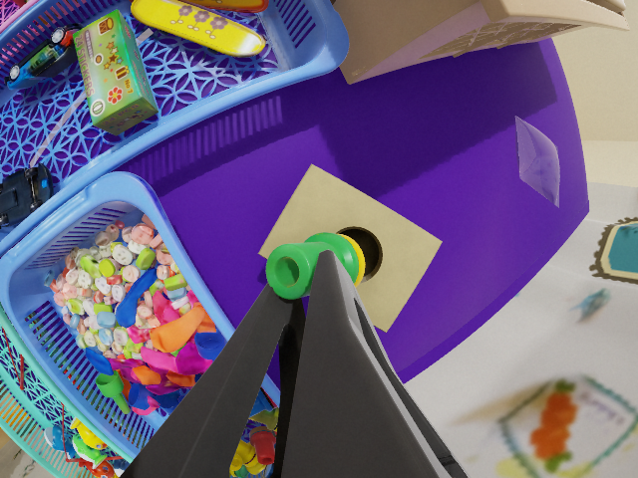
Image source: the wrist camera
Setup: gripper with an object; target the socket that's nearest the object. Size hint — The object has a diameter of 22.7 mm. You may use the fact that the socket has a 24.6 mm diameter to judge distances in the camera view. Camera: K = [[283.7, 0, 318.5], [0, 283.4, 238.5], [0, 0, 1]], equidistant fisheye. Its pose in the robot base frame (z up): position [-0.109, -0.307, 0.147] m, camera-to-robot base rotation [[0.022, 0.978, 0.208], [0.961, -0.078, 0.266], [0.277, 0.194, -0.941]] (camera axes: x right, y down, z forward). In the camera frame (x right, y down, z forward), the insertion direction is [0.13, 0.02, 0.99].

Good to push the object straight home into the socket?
Not yet. Swing the object's rear end 22° right, pivoting on its leading end. Move the object 6.2 mm right and 2.6 mm toward the top of the picture. Then push it straight in.
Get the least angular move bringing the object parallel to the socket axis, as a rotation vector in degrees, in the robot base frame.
[-21, 1, -5]
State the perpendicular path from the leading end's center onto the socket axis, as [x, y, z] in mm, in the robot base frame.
[-2.6, 5.9, 1.9]
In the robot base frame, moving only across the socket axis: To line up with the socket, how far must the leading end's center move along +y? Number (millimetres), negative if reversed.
+5.9
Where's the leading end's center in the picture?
[336, 264]
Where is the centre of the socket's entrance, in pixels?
[353, 255]
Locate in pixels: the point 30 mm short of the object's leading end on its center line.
[289, 271]
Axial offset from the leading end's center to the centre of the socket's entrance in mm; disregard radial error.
Unclear when looking along the axis: about 14 to 28 mm. A look from the side would help.
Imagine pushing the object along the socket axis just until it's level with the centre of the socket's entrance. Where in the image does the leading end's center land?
[339, 261]
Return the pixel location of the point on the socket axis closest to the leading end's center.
[353, 257]
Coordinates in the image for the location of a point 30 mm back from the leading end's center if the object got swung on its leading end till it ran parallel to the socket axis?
[328, 272]
